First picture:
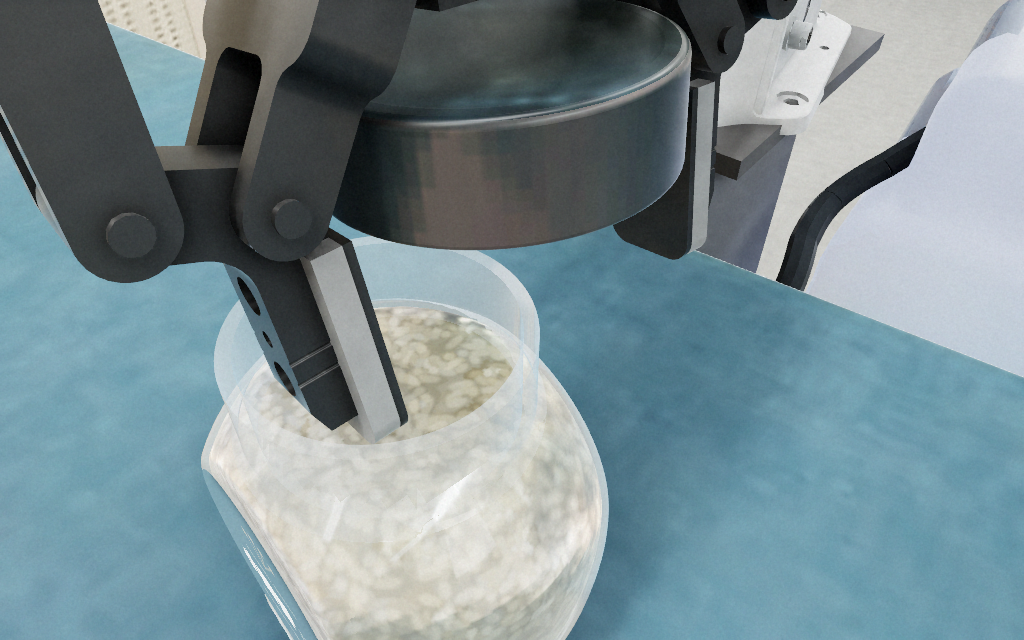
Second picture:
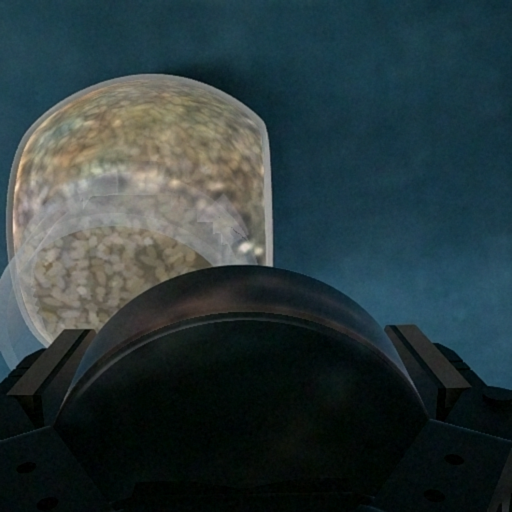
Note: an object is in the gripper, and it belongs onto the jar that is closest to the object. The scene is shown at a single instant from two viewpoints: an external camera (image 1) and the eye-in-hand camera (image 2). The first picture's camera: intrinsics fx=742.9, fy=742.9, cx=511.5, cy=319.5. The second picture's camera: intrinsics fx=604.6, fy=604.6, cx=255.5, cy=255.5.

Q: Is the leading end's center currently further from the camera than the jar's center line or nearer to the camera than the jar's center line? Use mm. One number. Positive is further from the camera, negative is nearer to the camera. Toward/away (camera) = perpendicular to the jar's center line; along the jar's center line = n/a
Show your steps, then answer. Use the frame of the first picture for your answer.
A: The first picture: leading end at (497, 155), jar at (380, 329)
The second picture: leading end at (241, 421), jar at (125, 332)
Let g be the gap along the axis, d the offset away from the first picture's camera, and s the offset to the right in the first picture
s ≈ 23.9 mm
In the first picture it looks 27.5 mm out along the axis: 0.73 g + 0.67 d - 0.08 s = 27.5
In the second picture it looks 10.5 mm out along the axis: 0.57 g - 0.8 d + 0.2 s = 10.5
Solving: g = 28.3 mm, d = 13.0 mm
=> 13.0
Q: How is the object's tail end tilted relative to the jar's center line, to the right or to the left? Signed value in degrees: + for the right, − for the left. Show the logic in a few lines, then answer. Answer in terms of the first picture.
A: Leading end at (497, 155)
10 mm back along its center line: (492, 101)
If it were straight, that would be at (496, 103)
The difference has a component of 3.2 px to the left
At about 5.83 px/mm, that's 3.2 / 5.83 = 0.5 mm
Its tail end leans asin(0.5 / 10) = 3° that way, so its leading end points to the right
=> -3
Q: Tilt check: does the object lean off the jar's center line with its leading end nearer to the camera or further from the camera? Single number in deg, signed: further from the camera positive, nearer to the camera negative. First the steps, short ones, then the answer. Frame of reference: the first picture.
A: If it were straight, the object would be seen about 60° from end-on
It's seen about 66° from end-on
Its tail end leans 66 - 60 = 6° further from the camera, so its leading end points nearer to the camera
=> -6
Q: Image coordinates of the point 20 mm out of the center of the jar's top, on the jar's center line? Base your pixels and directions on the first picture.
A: (366, 244)
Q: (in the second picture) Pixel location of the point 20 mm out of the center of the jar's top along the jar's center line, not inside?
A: (109, 386)
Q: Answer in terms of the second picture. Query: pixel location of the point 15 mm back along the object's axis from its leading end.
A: (243, 472)
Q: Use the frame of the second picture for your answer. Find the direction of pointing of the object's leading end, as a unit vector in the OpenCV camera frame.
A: [-0.04, -0.33, 0.94]
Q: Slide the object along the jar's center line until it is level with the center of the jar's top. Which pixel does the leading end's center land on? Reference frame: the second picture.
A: (241, 339)
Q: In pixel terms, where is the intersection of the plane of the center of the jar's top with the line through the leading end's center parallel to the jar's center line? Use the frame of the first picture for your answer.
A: (498, 277)
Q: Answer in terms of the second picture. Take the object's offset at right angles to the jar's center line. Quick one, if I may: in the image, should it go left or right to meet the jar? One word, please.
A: left
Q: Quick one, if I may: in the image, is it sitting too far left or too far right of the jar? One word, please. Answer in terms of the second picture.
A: right
